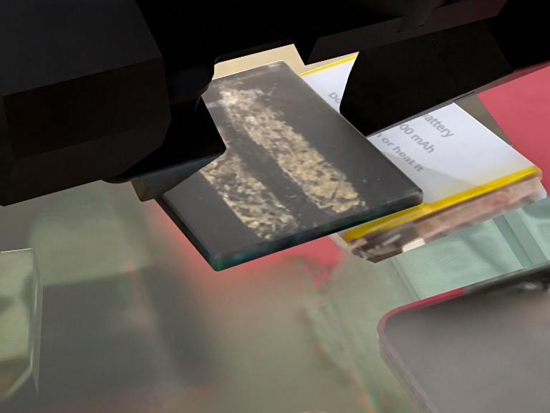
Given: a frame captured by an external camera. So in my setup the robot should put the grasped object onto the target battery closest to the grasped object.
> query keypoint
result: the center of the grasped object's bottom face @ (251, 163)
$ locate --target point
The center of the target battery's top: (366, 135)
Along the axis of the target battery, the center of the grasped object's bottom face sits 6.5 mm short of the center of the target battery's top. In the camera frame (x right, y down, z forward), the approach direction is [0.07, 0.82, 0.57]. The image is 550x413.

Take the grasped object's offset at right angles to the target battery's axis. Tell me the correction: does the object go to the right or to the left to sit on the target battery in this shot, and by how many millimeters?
To the right, 32 millimeters
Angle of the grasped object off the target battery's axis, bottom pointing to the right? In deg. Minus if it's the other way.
-4.3
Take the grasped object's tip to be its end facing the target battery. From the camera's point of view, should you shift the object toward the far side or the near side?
The far side
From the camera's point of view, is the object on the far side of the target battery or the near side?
The near side
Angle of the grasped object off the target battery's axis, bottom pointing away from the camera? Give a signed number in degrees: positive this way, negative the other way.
1.4
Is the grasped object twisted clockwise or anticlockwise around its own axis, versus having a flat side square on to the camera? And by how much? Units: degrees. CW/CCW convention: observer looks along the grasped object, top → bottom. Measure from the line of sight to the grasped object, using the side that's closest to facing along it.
Anticlockwise, 28.0°
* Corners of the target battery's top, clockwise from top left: (201, 105), (382, 43), (545, 168), (346, 245)
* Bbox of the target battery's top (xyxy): [201, 43, 545, 245]
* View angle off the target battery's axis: 57.7°
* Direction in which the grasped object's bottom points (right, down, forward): [0.00, 0.81, 0.59]
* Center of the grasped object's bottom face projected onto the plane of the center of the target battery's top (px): (253, 184)
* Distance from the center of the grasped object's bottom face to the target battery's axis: 37 mm
